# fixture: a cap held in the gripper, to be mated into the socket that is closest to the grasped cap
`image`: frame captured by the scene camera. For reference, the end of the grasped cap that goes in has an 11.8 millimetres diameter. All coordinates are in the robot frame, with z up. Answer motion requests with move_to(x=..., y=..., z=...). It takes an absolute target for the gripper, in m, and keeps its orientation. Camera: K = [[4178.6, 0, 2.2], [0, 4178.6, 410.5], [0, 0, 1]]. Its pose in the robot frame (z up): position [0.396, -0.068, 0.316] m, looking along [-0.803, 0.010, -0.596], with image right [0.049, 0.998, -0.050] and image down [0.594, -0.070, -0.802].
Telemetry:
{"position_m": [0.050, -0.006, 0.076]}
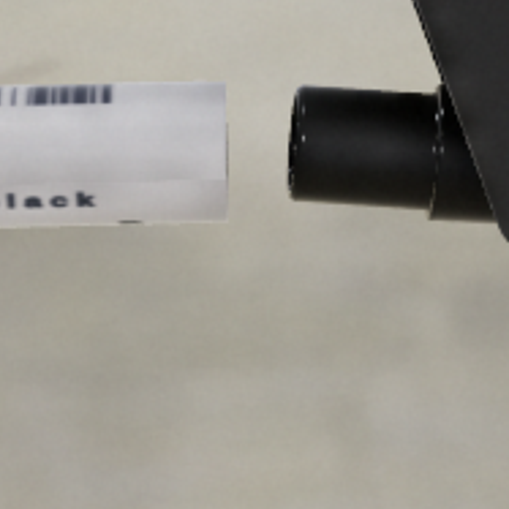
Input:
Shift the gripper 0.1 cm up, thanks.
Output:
move_to(x=0.050, y=-0.006, z=0.077)
